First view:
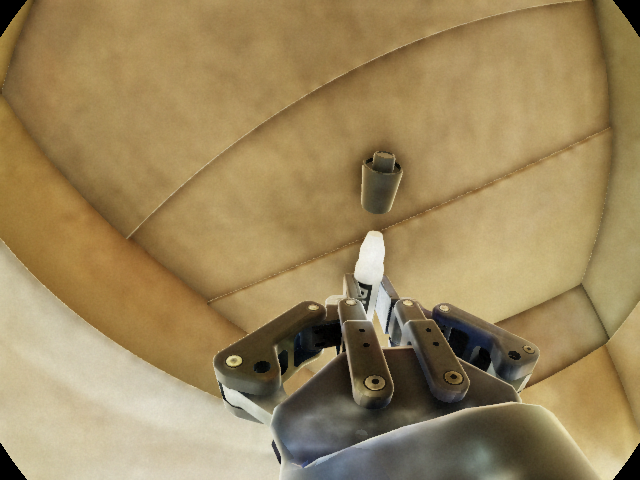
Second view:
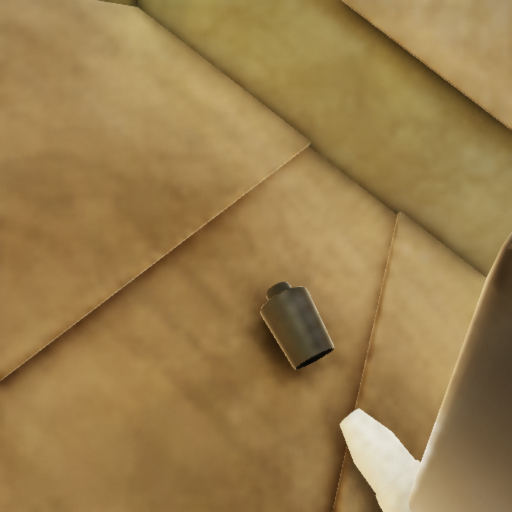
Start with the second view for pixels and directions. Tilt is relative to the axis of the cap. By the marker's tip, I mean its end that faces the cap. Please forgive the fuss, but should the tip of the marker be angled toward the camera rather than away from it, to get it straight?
Yes
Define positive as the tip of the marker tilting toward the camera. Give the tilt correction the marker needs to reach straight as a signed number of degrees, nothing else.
11
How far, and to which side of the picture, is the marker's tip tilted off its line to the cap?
10° to the left
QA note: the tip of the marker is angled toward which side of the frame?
Left
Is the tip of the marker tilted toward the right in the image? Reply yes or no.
no
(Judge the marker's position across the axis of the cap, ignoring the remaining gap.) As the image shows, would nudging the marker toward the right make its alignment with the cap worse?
Yes
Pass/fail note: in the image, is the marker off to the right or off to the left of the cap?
Off to the right
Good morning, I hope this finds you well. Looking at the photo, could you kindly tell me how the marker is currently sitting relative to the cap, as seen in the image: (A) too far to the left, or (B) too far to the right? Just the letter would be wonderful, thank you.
B
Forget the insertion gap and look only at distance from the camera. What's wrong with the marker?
Too far from the camera.
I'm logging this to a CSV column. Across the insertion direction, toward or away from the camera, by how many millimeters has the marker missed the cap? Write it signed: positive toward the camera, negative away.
-3.3
